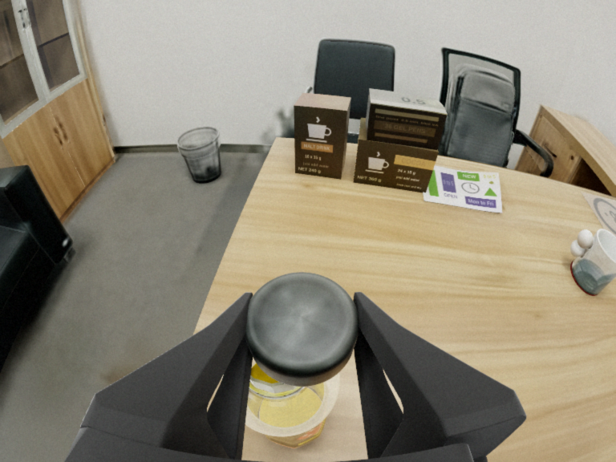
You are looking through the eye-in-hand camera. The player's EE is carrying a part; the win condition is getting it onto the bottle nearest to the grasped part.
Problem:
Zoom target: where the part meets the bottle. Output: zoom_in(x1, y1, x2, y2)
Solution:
zoom_in(170, 180, 430, 440)
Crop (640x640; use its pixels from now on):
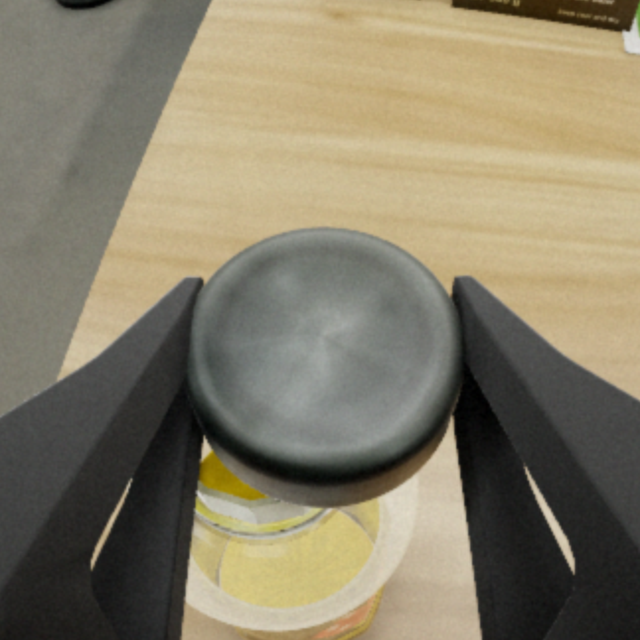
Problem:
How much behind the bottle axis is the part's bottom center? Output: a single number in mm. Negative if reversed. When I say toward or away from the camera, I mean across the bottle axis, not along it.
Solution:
-4
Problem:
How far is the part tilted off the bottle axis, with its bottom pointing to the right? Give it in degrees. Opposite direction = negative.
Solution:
0
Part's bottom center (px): (324, 384)
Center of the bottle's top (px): (255, 415)
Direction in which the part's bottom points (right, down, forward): [0.00, 0.68, 0.73]
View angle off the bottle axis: 22°
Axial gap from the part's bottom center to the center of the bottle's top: 19 mm
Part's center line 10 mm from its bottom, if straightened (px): (323, 358)
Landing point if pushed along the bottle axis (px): (325, 424)
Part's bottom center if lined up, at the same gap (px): (245, 374)
